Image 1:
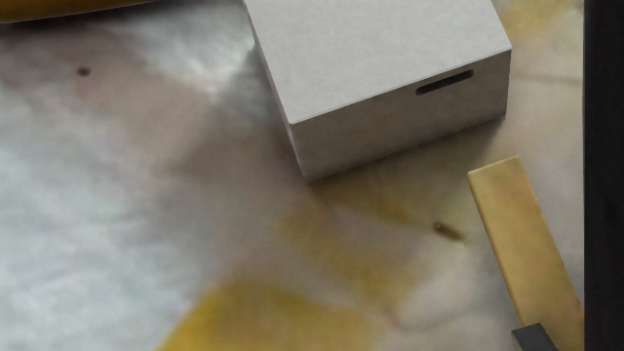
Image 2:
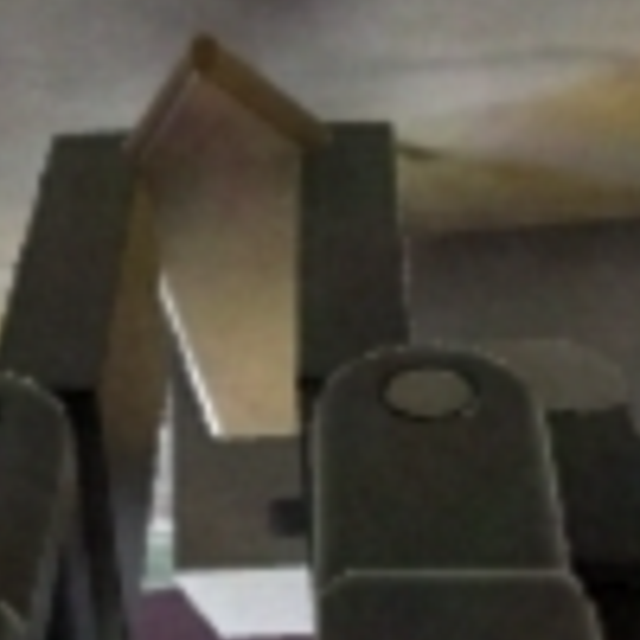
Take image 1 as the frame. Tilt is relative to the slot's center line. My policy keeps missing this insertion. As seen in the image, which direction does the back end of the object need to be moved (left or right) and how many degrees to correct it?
Right, 2 degrees
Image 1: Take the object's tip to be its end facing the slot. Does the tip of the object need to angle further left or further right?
Further left
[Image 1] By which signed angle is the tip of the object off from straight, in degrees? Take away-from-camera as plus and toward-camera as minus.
-5°
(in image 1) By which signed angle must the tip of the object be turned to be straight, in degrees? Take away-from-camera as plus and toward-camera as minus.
+5°
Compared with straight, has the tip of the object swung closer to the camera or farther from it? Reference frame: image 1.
closer
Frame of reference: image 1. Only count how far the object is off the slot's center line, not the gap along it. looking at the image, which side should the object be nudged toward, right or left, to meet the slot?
left
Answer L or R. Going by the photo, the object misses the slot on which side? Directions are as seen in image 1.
R
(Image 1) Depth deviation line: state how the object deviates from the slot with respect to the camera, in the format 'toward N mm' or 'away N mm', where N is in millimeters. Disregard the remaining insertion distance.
away 5 mm
